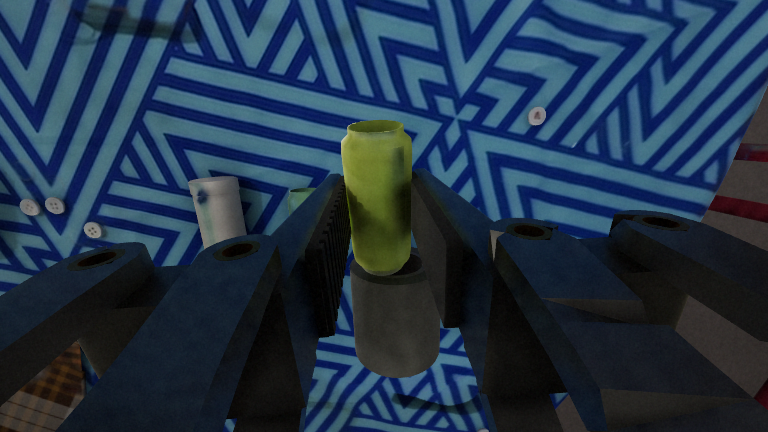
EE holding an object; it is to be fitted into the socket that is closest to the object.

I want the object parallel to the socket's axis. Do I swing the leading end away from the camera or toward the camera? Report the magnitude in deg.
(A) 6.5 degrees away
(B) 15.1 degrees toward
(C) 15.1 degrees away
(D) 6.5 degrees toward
B
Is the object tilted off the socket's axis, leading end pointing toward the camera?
no
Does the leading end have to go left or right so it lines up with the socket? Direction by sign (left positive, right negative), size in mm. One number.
-6
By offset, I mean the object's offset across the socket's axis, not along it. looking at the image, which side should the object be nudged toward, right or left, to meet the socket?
right
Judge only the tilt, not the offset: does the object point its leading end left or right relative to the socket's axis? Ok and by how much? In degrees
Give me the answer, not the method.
right, 0.5 degrees
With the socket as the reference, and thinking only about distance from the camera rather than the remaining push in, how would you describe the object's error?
Closer to the camera than the target
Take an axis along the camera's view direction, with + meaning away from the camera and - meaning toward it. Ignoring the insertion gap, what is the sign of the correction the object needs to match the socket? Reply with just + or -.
+
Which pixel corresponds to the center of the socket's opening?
(395, 262)
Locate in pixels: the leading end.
(382, 260)
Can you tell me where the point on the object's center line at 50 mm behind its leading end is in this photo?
(376, 144)
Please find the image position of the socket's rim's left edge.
(368, 263)
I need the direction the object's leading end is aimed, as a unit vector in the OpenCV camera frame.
[0.04, 0.86, 0.51]
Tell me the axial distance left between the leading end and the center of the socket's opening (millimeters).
4 mm
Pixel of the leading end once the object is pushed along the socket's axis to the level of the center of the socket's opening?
(382, 269)
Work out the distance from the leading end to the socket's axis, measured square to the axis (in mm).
9 mm
